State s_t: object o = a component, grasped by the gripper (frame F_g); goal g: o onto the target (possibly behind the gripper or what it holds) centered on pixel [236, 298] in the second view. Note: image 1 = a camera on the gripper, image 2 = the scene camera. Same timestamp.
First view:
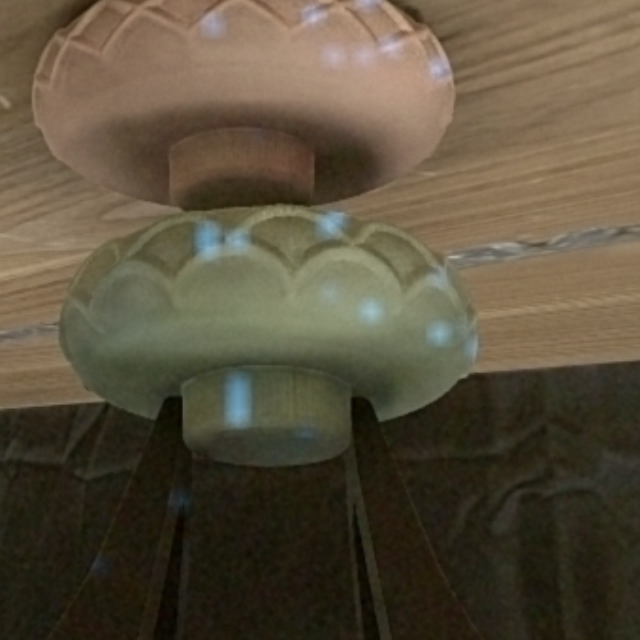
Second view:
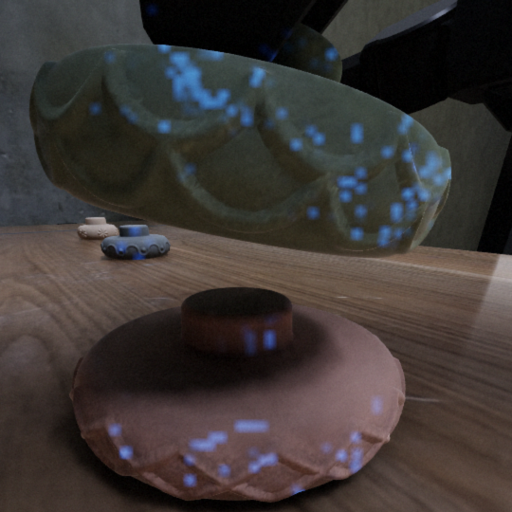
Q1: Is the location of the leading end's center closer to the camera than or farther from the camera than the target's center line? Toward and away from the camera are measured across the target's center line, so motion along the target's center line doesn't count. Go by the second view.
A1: Closer
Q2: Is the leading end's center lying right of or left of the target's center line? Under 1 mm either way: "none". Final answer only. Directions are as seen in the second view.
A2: none
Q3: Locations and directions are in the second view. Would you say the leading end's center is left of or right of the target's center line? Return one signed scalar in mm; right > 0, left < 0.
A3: +0.4
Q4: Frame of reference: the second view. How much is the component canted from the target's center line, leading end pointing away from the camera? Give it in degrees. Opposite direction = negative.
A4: 0
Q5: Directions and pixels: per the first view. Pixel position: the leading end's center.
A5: (264, 290)
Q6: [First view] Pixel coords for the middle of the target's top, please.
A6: (241, 202)
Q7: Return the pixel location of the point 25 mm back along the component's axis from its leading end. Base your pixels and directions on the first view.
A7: (266, 439)
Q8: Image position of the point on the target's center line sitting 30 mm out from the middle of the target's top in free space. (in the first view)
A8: (241, 373)
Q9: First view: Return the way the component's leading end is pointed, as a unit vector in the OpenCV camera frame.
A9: [0.03, -0.84, 0.55]
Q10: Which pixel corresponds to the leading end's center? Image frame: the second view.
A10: (237, 224)
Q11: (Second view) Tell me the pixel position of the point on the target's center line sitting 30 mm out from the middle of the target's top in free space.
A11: (233, 142)
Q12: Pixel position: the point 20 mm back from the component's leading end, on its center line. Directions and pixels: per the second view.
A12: (257, 98)
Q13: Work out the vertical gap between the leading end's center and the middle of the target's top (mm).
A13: 16.1 mm
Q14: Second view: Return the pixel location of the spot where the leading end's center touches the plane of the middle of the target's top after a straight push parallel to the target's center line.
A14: (238, 303)
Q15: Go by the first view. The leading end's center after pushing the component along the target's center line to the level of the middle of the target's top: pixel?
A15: (263, 201)
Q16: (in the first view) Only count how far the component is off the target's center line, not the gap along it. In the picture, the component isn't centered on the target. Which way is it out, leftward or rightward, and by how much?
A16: Rightward, 3.9 mm
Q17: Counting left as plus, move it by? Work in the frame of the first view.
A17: 3.9 mm
